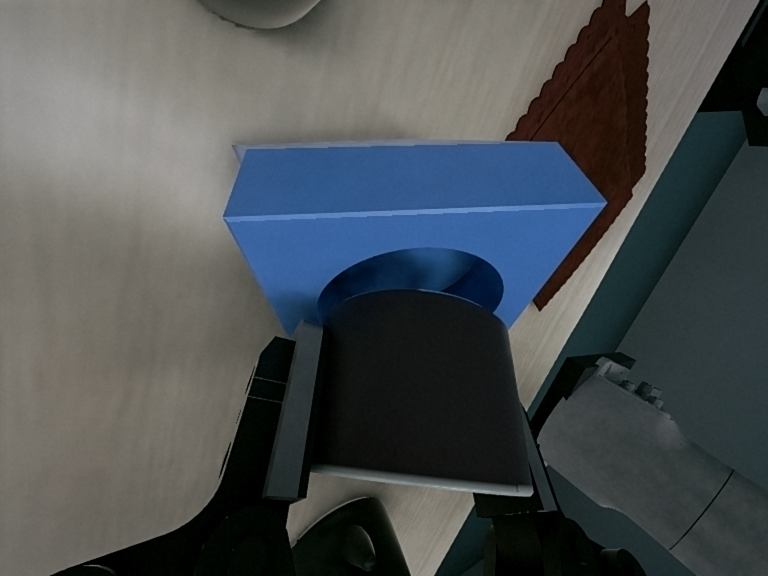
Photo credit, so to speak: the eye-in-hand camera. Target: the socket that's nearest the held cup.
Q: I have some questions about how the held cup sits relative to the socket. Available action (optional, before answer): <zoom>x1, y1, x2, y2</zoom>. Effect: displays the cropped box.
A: <zoom>250, 190, 600, 540</zoom>
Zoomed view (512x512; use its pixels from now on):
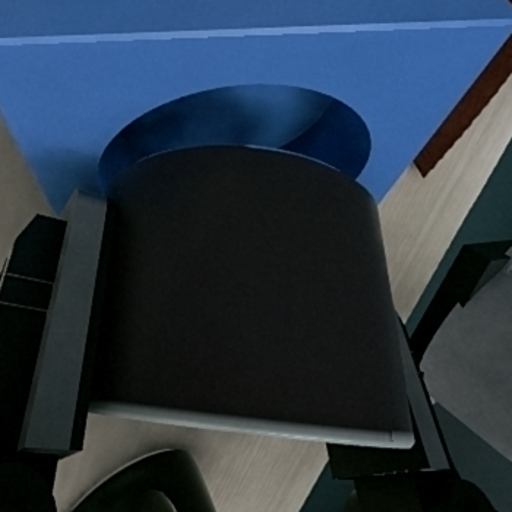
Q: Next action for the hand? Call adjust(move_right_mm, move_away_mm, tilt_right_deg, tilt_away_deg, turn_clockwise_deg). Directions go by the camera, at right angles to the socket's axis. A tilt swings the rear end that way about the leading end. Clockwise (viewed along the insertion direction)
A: adjust(0.5, 0.0, 11, -3, 0)
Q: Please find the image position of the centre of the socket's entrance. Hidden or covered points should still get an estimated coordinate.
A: (233,178)
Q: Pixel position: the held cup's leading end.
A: (236,206)
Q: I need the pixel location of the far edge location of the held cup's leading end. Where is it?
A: (243,247)
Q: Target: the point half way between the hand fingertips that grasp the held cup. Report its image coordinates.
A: (225,263)
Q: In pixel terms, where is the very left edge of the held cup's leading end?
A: (115,202)
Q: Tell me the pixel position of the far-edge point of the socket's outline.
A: (242,232)
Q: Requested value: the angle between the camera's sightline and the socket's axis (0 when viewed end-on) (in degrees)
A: 59
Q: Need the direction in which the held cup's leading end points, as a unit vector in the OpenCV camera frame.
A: [0.10, -0.85, 0.52]
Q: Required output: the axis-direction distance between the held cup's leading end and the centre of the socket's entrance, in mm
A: 7
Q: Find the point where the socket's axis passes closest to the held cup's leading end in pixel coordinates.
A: (238,206)
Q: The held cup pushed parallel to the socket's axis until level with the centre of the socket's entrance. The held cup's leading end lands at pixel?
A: (231,178)
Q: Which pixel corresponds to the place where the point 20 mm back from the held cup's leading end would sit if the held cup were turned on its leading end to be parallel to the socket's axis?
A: (250,298)
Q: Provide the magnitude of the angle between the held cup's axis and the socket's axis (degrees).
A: 11
